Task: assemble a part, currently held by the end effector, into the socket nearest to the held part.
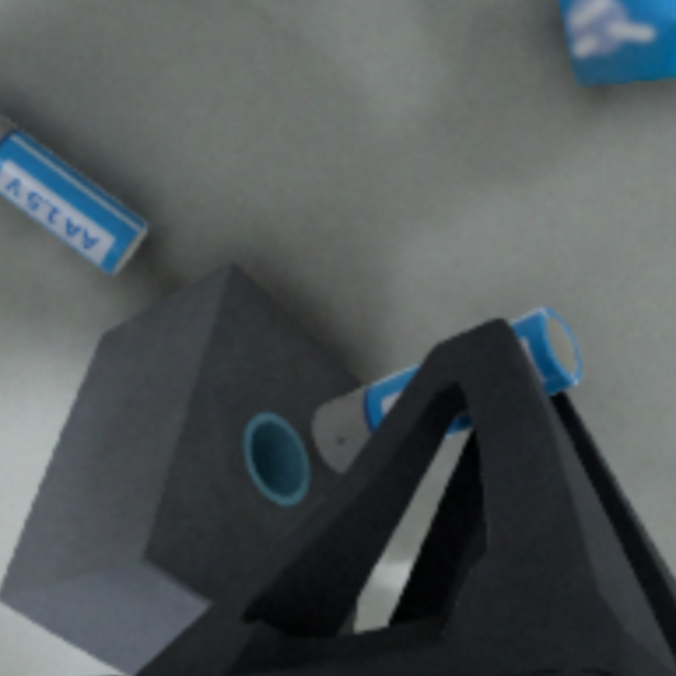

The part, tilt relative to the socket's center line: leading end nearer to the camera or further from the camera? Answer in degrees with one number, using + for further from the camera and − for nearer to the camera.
1.3

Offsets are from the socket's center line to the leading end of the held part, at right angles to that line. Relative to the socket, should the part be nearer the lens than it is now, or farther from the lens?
Nearer

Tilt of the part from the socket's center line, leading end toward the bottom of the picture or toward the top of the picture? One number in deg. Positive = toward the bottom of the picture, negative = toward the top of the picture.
0.5

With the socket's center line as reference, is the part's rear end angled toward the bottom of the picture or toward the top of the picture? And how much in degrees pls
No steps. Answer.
0.5° up

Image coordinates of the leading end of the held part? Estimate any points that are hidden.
[331, 441]

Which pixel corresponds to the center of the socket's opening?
[277, 458]

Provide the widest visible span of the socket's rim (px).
79

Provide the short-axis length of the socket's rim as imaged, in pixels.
48

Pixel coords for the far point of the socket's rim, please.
[299, 450]

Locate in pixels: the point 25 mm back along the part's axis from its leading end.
[438, 397]

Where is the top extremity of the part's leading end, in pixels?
[317, 407]

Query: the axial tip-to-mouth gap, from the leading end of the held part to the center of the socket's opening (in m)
0.0061

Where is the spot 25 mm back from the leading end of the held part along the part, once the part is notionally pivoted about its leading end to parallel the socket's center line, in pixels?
[440, 398]

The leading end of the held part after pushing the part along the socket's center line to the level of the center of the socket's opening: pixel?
[306, 450]

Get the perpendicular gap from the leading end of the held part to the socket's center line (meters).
0.0094
